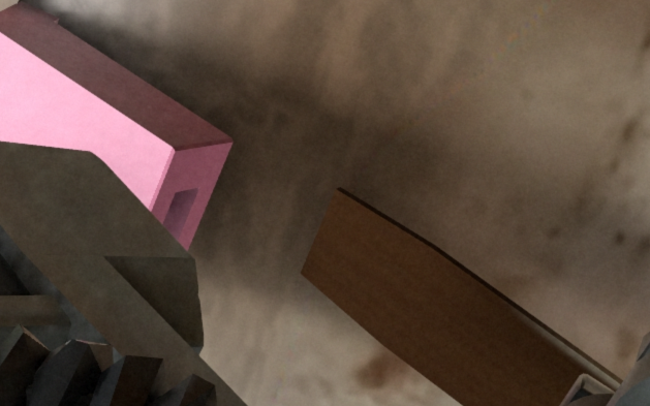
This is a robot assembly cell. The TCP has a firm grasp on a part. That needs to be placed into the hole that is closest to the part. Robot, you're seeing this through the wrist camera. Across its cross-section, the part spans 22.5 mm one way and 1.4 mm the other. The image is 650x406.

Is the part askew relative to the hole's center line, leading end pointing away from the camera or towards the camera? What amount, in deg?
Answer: away, 0.2°
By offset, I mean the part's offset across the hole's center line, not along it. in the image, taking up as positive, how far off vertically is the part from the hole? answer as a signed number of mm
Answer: +19.5 mm
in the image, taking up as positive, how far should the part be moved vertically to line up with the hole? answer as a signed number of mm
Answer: -19.5 mm
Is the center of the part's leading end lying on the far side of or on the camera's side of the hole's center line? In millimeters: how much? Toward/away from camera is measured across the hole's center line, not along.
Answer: far side, 4.4 mm
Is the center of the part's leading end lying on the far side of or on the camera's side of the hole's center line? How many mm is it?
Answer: far side, 4.4 mm
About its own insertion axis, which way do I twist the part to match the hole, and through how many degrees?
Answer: Clockwise, through 9.8 degrees.
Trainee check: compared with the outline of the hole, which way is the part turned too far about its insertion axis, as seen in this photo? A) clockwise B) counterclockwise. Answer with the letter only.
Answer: B
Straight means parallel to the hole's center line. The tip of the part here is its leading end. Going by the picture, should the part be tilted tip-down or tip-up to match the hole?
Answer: tip-down
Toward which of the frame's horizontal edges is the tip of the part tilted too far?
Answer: Toward the top edge
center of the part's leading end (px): (319, 231)
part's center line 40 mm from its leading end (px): (500, 364)
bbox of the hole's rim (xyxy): [121, 187, 199, 327]
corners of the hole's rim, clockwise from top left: (175, 192), (199, 187), (145, 318), (121, 327)
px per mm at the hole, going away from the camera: 2.6
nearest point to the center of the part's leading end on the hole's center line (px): (247, 318)
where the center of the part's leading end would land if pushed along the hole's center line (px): (233, 174)
